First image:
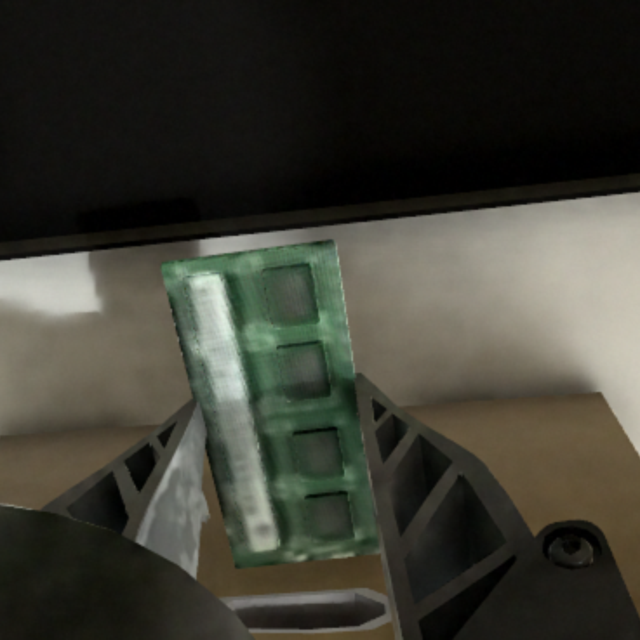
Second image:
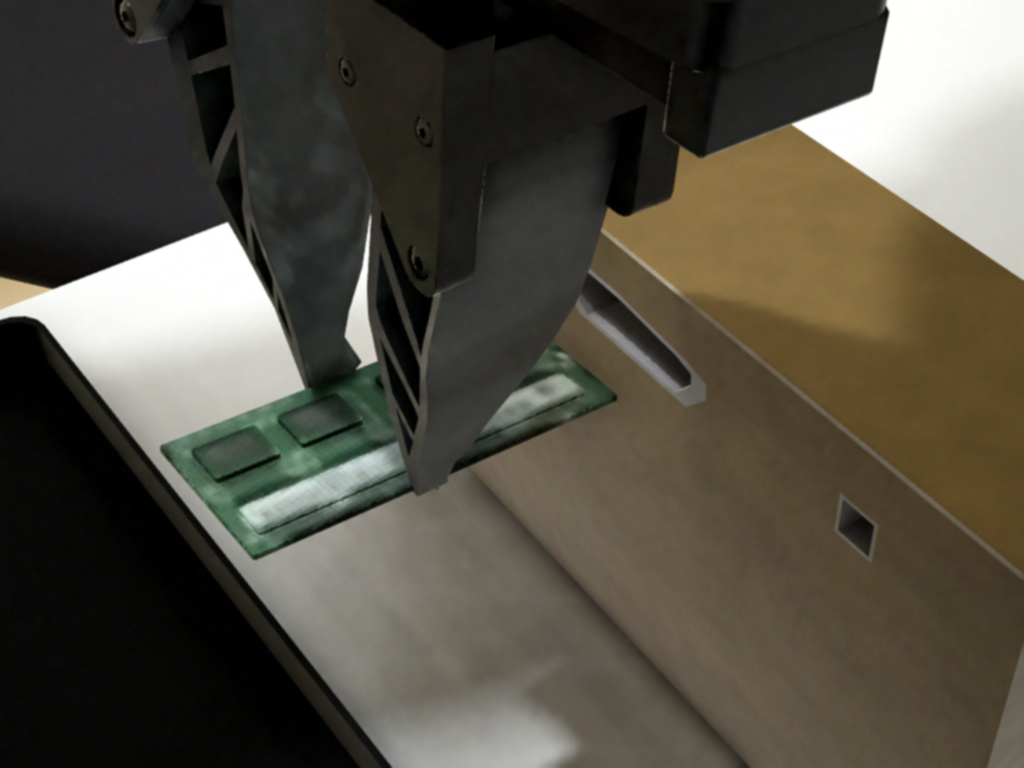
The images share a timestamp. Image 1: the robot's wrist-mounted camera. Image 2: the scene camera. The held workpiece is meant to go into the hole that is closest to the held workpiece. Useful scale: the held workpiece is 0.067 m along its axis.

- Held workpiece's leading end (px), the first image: (307, 560)
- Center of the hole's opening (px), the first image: (297, 612)
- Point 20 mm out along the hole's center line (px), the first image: (287, 528)
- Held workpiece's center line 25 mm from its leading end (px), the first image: (287, 458)
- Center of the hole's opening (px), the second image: (626, 328)
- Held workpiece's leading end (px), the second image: (564, 352)
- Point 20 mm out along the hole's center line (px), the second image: (527, 373)
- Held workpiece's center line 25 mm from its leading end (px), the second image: (440, 403)
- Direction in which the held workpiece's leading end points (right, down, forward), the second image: [0.80, -0.33, 0.50]
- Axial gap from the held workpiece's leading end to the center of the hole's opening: 10.7 mm
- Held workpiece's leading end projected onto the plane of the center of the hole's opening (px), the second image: (616, 328)
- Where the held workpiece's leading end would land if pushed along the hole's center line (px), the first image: (312, 603)
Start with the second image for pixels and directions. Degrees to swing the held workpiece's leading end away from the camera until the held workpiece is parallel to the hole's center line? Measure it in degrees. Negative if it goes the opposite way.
-6.1
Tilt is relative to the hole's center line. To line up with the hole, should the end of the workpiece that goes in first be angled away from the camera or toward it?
toward
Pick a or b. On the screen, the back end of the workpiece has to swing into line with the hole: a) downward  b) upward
a
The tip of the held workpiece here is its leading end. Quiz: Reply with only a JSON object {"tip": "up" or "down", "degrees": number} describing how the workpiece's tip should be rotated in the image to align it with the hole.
{"tip": "up", "degrees": 1.7}
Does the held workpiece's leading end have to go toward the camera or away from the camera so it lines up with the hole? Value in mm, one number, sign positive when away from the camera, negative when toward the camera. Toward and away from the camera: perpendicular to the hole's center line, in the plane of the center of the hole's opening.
-3.6
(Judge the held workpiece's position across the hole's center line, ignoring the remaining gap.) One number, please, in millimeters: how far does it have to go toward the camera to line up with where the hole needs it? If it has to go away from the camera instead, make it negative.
+3.6 mm
